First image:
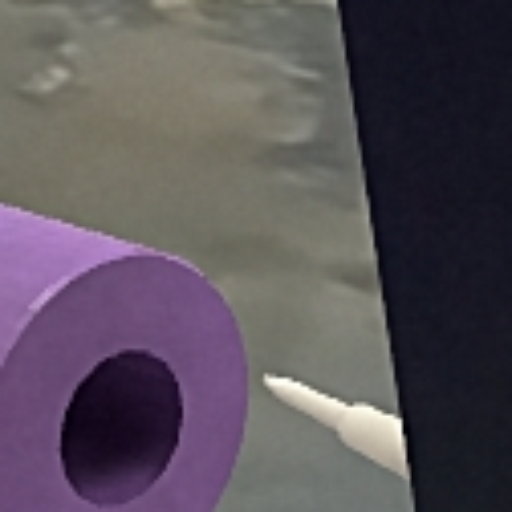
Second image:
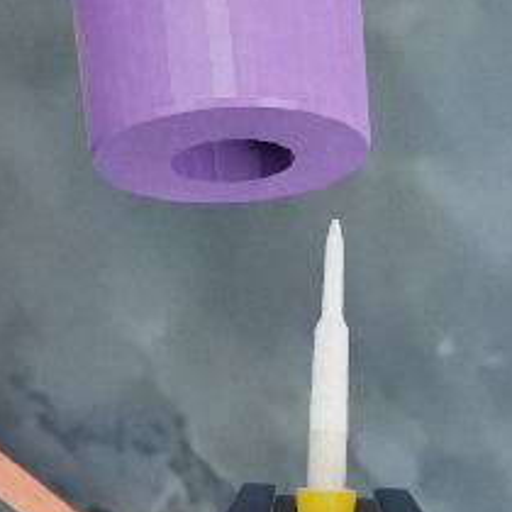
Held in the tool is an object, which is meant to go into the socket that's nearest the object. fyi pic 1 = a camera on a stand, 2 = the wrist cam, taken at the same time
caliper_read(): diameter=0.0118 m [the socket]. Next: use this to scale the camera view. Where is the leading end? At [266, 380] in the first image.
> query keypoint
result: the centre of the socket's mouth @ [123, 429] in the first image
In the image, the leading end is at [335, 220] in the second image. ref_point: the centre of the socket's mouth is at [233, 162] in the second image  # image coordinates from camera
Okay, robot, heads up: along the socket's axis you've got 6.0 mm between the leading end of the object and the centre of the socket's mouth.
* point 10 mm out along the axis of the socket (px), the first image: [218, 465]
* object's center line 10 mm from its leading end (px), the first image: [355, 424]
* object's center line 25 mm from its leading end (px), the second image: [326, 479]
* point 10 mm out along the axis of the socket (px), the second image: [243, 271]
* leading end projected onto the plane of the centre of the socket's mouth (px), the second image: [330, 154]
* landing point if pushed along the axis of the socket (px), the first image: [209, 360]

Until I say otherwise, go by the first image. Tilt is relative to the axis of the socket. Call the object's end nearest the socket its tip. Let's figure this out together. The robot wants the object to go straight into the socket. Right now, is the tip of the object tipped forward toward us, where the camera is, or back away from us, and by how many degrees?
Back away from us, 4 degrees.

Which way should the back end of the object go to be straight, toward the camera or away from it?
Away from the camera, by 4°.

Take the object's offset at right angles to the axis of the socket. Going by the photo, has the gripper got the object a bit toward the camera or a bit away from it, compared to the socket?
A bit away from the camera, 6.2 mm.

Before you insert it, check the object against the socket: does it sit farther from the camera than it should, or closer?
Farther

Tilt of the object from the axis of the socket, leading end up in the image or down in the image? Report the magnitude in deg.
up, 6°
